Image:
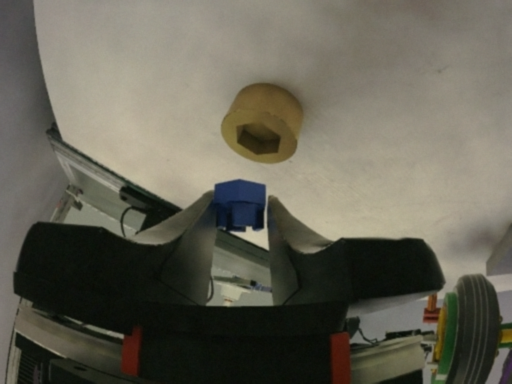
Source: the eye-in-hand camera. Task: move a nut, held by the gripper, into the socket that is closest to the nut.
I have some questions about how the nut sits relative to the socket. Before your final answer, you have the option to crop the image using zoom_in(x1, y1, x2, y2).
zoom_in(140, 80, 340, 280)
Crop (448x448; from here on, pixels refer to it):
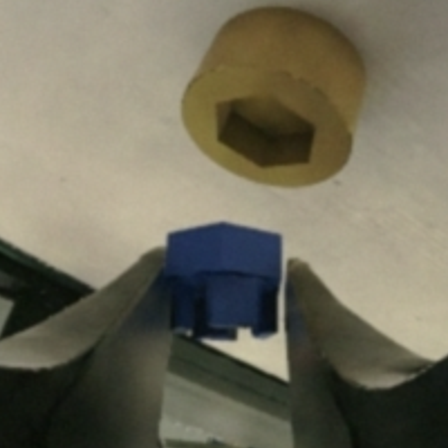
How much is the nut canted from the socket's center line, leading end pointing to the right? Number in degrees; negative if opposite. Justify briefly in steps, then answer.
Leading end at (225, 243)
20 mm back along its center line: (223, 318)
If it were straight, that would be at (201, 311)
The difference has a component of 23.2 px to the right
At about 3.97 px/mm, that's 23.2 / 3.97 = 5.8 mm
Its tail end leans asin(5.8 / 20) = 17° that way, so its leading end points to the left
=> -17
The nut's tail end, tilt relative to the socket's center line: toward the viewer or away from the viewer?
away
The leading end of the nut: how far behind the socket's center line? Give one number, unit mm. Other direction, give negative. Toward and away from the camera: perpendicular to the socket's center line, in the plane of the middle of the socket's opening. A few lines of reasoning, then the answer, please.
Leading end at (225, 243), socket at (263, 133)
Gap along the axis ≈ 37.9 mm
Pushed straight in, it lands at (264, 138)
Its miss has a component of 4.6 px away from the viewer
Scale that way ≈ 2.1 px/mm
Offset = 4.6 / 2.1 = 2.2 mm
=> 2.2
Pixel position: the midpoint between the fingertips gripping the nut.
(226, 246)
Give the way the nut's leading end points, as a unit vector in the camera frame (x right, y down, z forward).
[0.01, -0.95, 0.31]
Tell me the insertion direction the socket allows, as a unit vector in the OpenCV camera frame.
[0.27, -0.84, 0.46]
